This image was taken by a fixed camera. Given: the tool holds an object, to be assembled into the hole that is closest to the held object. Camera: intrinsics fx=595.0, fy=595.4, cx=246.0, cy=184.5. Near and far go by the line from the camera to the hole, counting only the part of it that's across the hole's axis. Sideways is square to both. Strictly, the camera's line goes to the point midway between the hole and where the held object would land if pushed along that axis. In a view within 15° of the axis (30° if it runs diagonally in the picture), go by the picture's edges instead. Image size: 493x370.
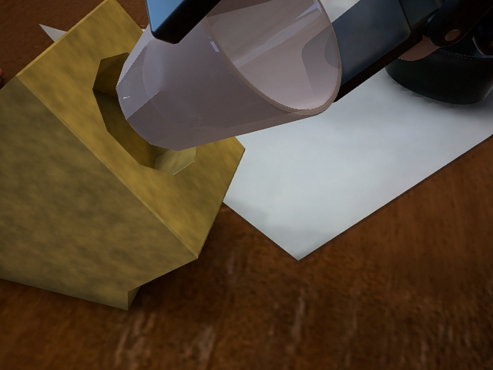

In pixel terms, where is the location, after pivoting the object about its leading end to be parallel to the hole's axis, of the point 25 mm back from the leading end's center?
(210, 67)
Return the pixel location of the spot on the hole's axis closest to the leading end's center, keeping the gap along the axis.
(160, 104)
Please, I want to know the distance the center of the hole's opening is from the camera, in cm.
21.4 cm
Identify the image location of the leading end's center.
(159, 104)
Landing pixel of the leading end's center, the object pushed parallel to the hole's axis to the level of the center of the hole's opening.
(149, 111)
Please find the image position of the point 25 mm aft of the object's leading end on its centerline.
(204, 71)
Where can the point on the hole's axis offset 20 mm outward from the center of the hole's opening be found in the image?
(188, 84)
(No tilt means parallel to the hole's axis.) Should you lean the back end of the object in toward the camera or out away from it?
away
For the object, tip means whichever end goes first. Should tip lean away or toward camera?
toward
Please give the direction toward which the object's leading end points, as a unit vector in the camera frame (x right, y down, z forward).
[-0.67, 0.32, 0.67]
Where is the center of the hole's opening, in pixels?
(149, 112)
